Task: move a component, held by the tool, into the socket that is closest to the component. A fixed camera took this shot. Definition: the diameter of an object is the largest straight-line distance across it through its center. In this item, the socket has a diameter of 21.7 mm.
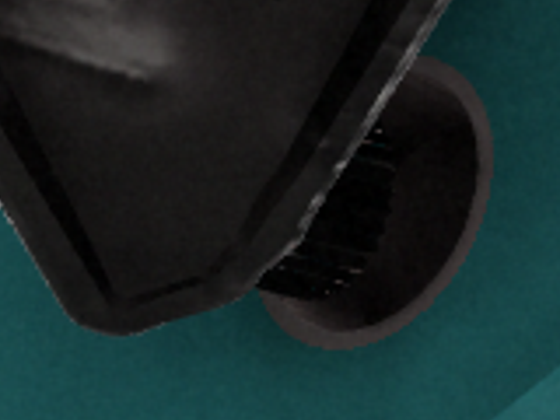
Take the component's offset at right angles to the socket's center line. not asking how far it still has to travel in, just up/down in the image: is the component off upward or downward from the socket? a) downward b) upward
a

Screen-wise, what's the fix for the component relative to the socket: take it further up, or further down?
Take it further up on the screen.

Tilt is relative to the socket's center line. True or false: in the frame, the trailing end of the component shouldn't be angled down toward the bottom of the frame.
True

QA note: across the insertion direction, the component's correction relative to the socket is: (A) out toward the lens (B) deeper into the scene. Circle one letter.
A

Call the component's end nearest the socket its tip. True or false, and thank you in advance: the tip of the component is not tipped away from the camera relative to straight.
True

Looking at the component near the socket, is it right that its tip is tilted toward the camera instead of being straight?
Yes
